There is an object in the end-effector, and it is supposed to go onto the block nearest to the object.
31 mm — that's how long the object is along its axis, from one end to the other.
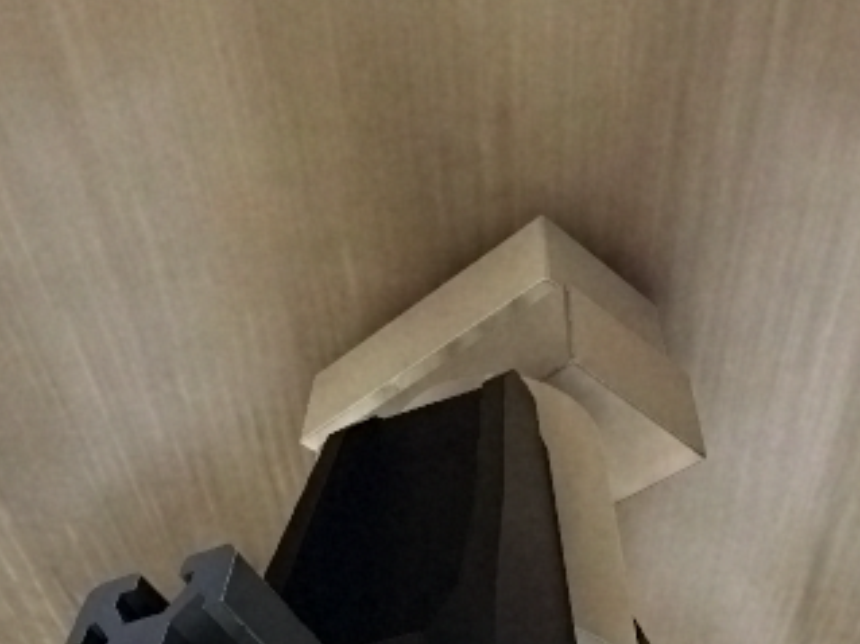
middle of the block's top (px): (493, 495)
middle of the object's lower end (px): (496, 452)
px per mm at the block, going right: 6.5
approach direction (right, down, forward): [0.04, -0.55, 0.83]
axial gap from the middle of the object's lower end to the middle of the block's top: 7.4 mm
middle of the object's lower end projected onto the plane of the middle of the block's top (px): (496, 405)

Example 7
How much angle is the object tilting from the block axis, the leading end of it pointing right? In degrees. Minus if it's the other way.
-1

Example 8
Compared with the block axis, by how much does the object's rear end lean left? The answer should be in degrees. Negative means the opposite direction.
-1

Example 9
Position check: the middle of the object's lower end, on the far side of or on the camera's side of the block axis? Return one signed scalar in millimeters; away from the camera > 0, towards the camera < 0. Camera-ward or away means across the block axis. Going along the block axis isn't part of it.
-21.9

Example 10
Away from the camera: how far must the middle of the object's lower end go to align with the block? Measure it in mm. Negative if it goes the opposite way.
21.9

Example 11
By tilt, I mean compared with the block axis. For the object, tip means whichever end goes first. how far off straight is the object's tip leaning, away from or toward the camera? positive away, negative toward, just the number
+7°

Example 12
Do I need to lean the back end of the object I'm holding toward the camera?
No.
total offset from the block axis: 21.9 mm
